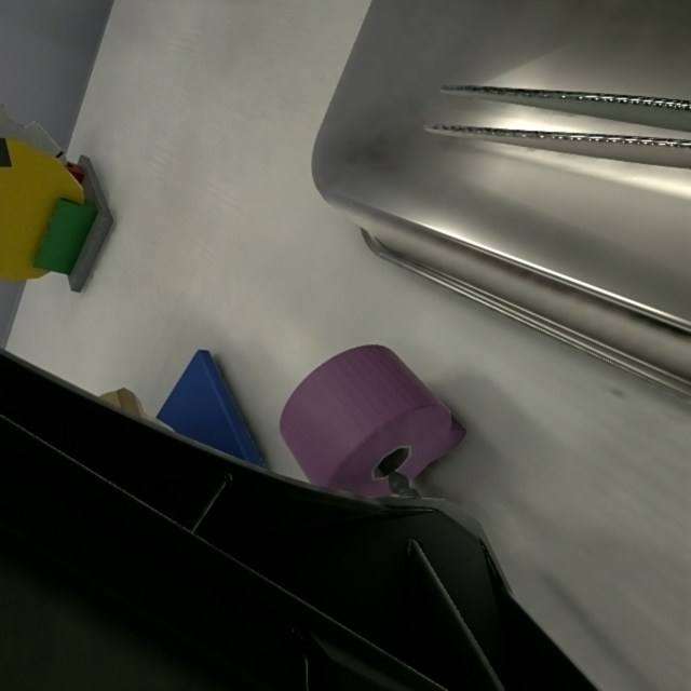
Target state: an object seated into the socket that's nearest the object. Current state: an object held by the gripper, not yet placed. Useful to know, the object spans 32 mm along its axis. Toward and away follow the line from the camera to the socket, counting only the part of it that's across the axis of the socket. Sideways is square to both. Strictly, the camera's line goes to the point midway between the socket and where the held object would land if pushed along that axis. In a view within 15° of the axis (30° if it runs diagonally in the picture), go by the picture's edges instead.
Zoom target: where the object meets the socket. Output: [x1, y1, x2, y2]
[330, 420, 440, 530]
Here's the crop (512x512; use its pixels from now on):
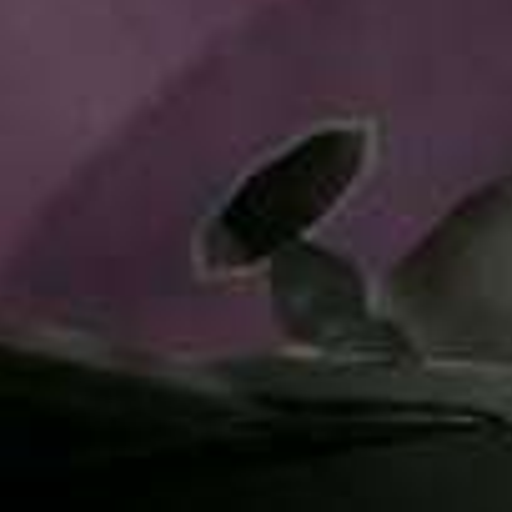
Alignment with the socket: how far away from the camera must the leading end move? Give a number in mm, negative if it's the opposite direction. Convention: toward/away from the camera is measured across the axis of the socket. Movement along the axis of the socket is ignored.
3.8
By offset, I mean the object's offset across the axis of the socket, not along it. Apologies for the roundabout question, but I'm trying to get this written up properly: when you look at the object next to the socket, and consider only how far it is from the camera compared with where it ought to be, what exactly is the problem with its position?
It's too close to the camera
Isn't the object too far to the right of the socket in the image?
No
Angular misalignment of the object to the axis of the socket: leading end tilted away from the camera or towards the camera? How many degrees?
away, 1.0 degrees
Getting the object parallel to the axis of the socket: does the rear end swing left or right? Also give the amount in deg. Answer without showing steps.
right, 0.9 degrees
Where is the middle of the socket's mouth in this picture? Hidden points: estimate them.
[285, 200]
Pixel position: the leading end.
[282, 247]
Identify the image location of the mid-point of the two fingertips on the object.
[387, 440]
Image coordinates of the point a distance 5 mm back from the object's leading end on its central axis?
[330, 312]
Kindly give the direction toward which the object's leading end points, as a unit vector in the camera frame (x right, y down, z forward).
[-0.51, -0.61, 0.61]
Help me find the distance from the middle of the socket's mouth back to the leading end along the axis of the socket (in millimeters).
3.8 mm
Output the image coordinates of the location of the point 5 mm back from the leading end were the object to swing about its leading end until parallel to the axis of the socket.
[331, 311]
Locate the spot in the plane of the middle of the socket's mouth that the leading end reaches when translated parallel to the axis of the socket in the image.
[247, 200]
